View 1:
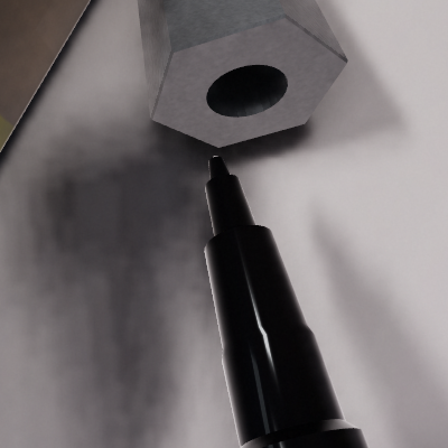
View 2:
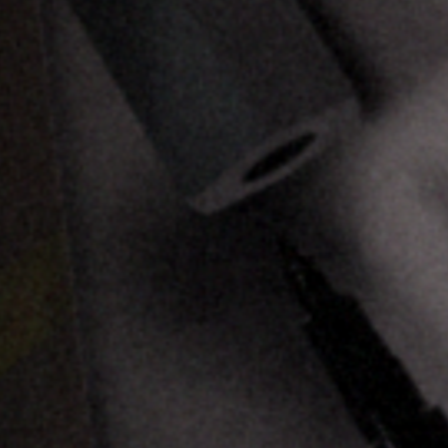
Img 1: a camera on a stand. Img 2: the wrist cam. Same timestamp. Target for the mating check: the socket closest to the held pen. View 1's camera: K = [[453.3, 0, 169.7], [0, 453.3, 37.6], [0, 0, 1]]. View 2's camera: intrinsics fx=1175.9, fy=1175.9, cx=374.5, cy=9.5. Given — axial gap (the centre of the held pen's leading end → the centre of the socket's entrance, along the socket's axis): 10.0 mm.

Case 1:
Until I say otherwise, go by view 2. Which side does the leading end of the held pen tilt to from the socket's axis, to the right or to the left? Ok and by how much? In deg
left, 1°

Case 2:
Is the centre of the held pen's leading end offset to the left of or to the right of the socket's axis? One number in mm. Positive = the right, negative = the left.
-6.8

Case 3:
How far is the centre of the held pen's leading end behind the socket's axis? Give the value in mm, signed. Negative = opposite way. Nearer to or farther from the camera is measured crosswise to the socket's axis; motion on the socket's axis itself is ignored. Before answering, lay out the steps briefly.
View 2: leading end at (278, 235), socket at (279, 157)
View 1: leading end at (214, 155), socket at (247, 92)
Let g be the gap along the axis, d the offset away from view 2's camera, and s the offset to the right in view 2
s ≈ -6.8 mm
In view 2 it looks 10.8 mm out along the axis: 0.98 g + 0.2 d = 10.8
In view 1 it looks -8.3 mm across the axis (right is positive): -0.5 d + 0.86 s = -8.3
Solving: g = 10.0 mm, d = 4.9 mm
Final answer: +4.9

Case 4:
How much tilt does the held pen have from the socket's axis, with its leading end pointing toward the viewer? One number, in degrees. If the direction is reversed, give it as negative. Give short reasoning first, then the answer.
If it were straight, the held pen would be seen about 82° from end-on
It's seen about 76° from end-on
Its back end leans 82 - 76 = 6° toward the viewer, so its leading end points away from the viewer
Final answer: -6
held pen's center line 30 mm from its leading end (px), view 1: (274, 369)
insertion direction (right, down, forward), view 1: [-0.12, -0.70, 0.70]
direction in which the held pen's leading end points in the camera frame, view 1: [-0.16, -0.63, 0.76]
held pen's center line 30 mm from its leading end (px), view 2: (378, 392)
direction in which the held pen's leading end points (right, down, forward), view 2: [-0.55, -0.76, 0.34]
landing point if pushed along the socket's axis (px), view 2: (247, 184)
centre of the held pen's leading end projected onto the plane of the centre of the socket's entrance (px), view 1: (203, 107)
